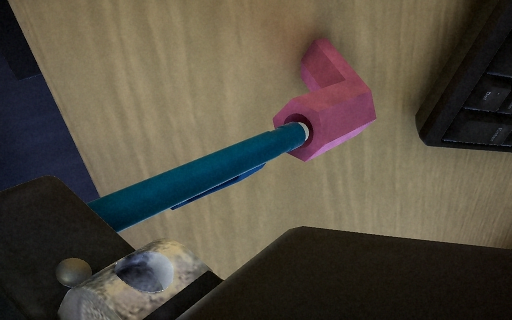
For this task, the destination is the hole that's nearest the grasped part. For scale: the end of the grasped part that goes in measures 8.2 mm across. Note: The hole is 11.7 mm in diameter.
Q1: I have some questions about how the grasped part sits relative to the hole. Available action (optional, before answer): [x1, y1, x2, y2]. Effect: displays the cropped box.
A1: [250, 70, 360, 180]
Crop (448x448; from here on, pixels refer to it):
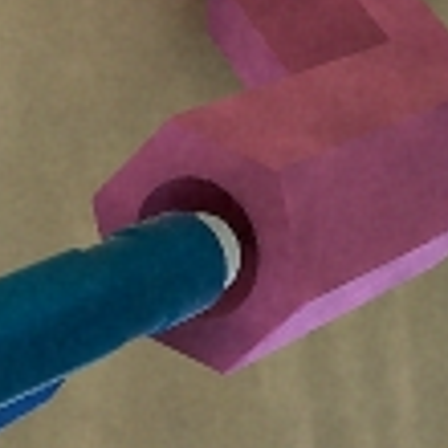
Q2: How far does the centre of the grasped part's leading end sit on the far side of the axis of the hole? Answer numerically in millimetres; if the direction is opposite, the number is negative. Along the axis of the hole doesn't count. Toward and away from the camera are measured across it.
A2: -3
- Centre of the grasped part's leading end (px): (209, 250)
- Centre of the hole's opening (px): (195, 248)
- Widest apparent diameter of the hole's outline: 147 px
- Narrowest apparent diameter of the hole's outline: 120 px
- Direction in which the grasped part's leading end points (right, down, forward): [0.59, -0.27, 0.76]
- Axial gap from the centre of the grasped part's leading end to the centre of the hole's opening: 2 mm
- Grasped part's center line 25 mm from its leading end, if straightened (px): (17, 334)
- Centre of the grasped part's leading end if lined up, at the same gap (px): (181, 254)
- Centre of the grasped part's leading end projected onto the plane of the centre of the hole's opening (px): (223, 244)
